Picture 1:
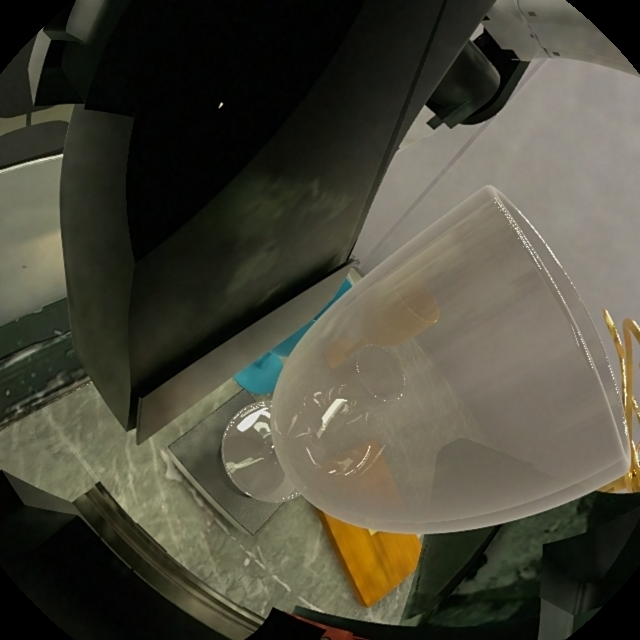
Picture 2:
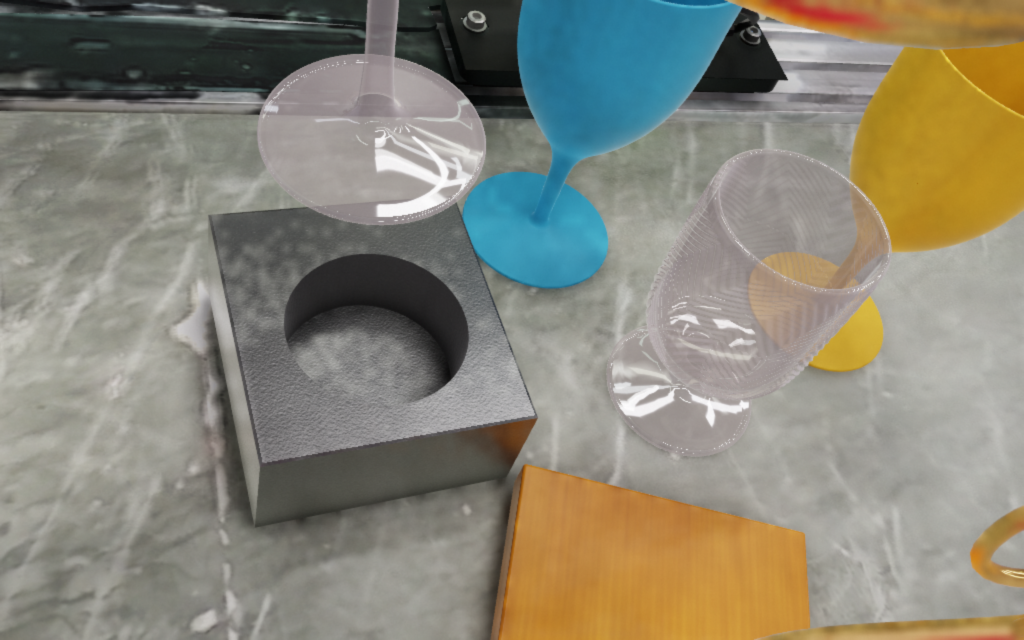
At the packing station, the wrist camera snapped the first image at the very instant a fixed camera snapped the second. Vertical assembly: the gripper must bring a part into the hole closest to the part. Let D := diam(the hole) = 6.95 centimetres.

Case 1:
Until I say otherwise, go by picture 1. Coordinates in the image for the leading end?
(273, 451)
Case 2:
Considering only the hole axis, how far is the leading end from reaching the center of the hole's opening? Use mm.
92 mm
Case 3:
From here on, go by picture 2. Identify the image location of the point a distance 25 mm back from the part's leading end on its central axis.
(378, 76)
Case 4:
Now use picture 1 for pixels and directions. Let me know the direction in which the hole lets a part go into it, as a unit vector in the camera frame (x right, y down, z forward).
[-0.50, 0.55, 0.67]
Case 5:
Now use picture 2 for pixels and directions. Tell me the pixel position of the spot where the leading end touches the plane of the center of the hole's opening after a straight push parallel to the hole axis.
(341, 314)
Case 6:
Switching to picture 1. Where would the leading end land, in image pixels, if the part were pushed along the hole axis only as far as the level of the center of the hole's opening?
(238, 465)
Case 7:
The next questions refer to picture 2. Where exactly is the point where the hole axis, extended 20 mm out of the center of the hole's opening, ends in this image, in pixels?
(385, 294)
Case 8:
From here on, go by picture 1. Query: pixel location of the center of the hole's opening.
(252, 462)
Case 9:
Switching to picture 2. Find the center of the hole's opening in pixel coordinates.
(378, 325)
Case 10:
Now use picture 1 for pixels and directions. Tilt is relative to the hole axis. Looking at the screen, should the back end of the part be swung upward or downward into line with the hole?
upward
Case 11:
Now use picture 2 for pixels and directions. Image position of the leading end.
(373, 138)
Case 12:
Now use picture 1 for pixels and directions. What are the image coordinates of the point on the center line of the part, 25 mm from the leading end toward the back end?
(287, 447)
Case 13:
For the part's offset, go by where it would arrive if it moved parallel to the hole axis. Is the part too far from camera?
No
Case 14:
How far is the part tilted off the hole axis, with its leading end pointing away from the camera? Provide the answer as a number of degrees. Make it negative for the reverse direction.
4
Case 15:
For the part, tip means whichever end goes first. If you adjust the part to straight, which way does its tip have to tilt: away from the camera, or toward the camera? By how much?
Toward the camera, 4 degrees
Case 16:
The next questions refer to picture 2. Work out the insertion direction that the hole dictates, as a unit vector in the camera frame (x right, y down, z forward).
[-0.24, 0.57, 0.78]
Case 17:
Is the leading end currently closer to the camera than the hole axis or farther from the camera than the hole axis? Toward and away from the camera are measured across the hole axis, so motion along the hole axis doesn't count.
Farther
